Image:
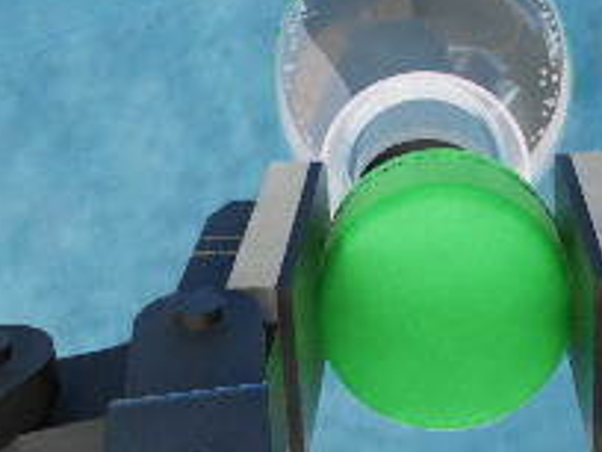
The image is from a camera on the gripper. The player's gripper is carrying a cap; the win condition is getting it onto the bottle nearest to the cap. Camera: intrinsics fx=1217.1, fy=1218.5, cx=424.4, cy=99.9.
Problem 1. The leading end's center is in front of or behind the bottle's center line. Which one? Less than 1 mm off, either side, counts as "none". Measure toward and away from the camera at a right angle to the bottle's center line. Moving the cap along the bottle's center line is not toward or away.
none
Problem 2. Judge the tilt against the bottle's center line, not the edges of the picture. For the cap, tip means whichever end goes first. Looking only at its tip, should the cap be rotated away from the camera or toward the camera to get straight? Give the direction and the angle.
Toward the camera, 3°
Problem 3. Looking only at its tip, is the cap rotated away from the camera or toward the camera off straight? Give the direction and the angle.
Away from the camera, 3°
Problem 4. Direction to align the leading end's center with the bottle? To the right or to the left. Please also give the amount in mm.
2.1 mm left
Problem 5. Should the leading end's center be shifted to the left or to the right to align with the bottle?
Left
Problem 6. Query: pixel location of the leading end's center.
[442, 266]
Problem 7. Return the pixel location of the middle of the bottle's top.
[425, 211]
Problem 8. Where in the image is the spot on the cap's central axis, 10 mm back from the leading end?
[443, 293]
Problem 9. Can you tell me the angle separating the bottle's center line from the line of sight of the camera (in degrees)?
19
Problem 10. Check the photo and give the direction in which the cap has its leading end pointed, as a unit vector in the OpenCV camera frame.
[0.00, -0.19, 0.98]
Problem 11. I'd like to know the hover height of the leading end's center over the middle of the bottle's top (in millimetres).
21.4
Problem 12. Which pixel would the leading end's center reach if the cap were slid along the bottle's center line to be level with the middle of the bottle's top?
[439, 210]
